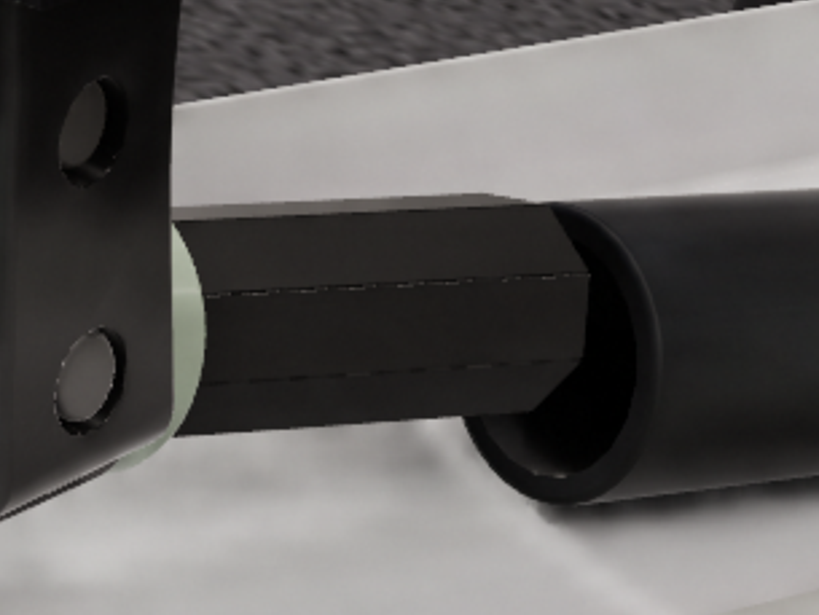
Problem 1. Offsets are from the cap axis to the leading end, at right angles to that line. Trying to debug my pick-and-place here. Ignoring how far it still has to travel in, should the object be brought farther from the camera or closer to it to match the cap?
Farther
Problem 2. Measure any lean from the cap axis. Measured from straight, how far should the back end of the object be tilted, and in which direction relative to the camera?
6°, away from the camera
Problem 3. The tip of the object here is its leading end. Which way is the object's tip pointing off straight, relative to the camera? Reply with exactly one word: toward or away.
away
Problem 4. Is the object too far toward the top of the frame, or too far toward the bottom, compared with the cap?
Too far toward the top
